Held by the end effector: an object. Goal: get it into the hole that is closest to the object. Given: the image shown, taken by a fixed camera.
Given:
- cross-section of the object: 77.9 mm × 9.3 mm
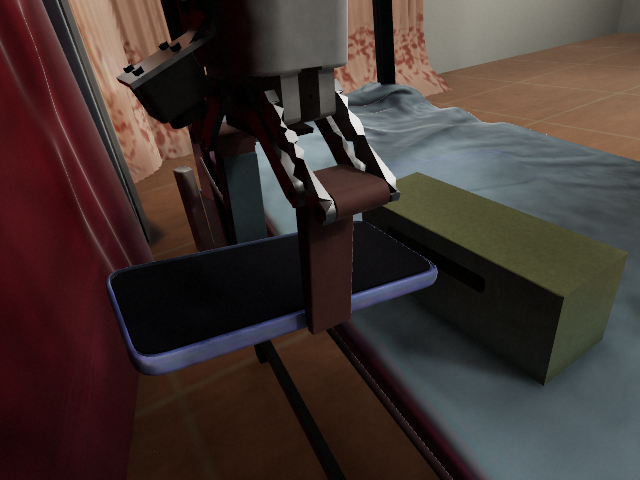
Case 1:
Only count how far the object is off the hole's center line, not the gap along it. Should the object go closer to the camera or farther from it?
Closer

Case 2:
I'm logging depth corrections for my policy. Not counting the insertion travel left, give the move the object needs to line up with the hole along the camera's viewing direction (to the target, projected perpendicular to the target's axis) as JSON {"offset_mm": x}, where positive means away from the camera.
{"offset_mm": -10.7}

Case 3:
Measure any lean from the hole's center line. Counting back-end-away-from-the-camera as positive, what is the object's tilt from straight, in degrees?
-6 degrees

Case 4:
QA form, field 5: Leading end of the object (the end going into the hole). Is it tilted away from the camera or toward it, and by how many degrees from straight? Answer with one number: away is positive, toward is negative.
6°

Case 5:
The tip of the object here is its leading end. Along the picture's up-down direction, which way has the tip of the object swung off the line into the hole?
Downward

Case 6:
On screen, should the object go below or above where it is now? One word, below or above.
below
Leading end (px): (398, 246)
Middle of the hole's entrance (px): (430, 256)
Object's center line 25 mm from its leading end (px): (366, 255)
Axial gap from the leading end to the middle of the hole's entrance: 9.8 mm
